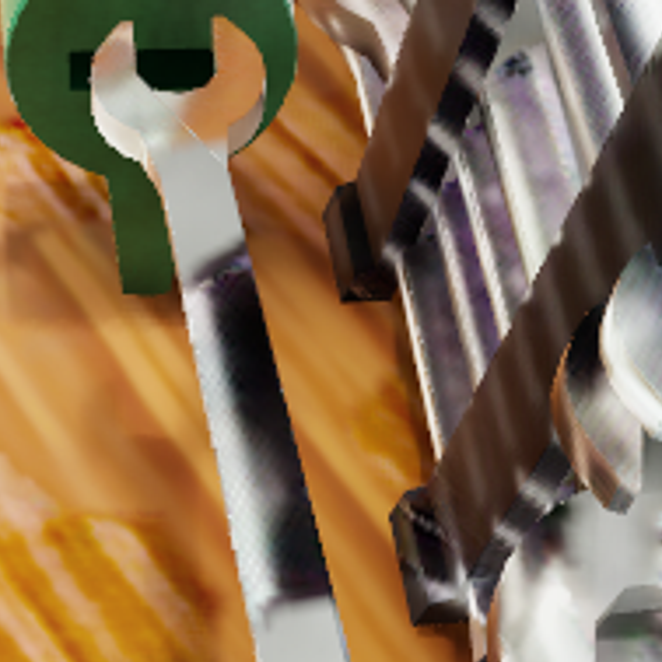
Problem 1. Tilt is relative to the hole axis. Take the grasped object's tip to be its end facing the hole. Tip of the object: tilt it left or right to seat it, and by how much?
Right by 3°
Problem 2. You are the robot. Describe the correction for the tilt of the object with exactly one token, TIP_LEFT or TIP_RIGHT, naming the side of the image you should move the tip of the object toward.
TIP_RIGHT
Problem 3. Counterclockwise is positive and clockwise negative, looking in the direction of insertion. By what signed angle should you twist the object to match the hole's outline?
-3°
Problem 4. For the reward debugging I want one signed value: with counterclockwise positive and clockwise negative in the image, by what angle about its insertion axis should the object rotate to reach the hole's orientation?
-3°
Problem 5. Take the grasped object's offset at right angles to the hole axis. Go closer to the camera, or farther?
Farther.
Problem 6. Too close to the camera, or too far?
Too close.
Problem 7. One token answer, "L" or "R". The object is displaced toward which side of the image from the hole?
R
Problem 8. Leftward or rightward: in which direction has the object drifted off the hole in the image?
Rightward
